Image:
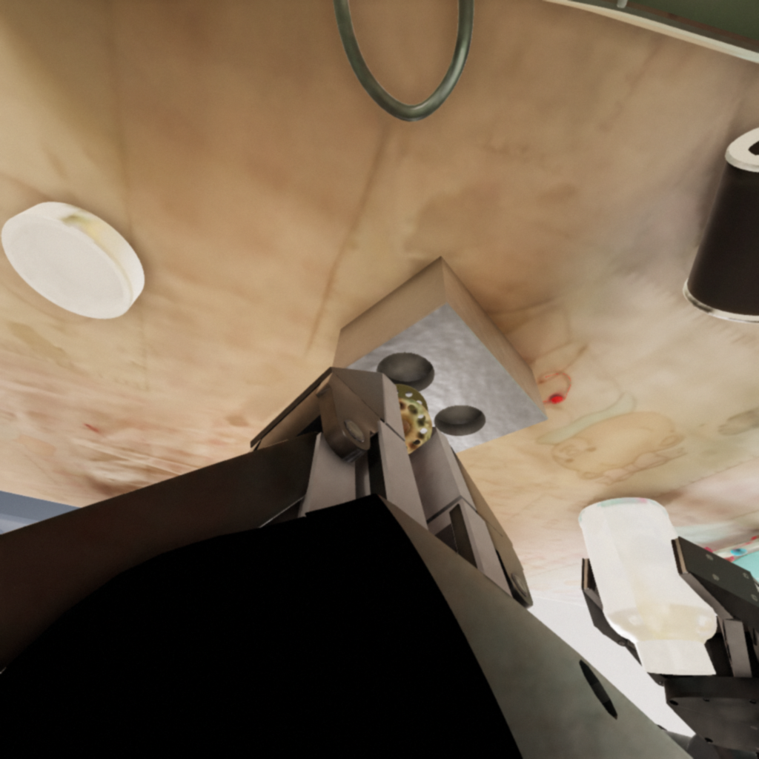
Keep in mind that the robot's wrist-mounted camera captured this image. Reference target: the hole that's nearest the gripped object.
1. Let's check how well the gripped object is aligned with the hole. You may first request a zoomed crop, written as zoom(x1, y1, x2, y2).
zoom(330, 330, 470, 470)
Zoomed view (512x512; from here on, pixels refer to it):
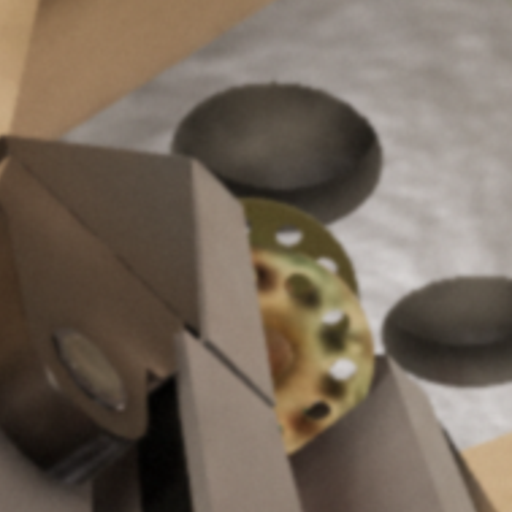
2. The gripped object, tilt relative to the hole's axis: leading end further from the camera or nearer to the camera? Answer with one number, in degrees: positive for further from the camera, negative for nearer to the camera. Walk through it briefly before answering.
If it were straight, the gripped object would be seen about 52° from end-on
It's seen about 27° from end-on
Its rear end leans 52 - 27 = 25° nearer to the camera, so its leading end points further from the camera
=> 25
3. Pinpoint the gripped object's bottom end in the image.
(251, 298)
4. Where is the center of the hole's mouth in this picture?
(275, 162)
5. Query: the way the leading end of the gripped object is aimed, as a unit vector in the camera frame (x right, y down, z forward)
[0.05, -0.36, 0.93]
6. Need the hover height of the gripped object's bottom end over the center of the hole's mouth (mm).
18.1 mm
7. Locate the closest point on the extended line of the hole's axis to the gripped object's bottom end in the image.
(272, 299)
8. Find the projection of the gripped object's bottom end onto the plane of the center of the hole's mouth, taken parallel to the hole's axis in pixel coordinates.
(256, 160)
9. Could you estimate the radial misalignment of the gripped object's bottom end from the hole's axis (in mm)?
2.0 mm
